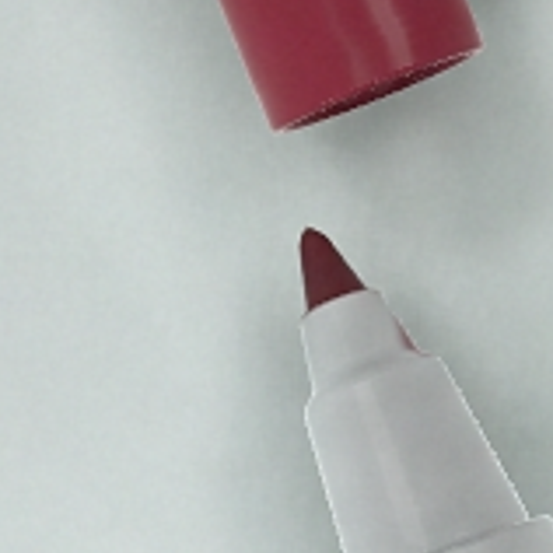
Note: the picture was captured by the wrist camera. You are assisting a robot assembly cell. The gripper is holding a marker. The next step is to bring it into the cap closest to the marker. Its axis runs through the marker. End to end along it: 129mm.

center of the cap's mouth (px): (379, 92)
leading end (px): (305, 224)
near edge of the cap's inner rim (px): (380, 84)
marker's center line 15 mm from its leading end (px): (388, 426)
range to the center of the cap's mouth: 12.1 cm
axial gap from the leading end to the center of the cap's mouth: 6.1 mm
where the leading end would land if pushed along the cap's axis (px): (268, 138)
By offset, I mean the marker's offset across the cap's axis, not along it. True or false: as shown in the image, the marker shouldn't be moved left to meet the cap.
True
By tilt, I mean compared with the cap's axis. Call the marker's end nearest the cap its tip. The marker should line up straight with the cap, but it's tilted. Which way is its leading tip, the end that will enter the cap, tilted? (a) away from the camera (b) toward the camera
a
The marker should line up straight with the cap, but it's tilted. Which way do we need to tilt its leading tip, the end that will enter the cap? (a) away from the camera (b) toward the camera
b
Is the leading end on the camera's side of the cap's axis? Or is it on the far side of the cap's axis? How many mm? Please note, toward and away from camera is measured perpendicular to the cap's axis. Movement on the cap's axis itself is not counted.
Hard to tell from this view: probably between 4.0 mm to the camera's side and 10.0 mm to the far side. A closer look or another angle would help.
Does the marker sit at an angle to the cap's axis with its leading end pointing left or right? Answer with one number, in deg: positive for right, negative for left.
0
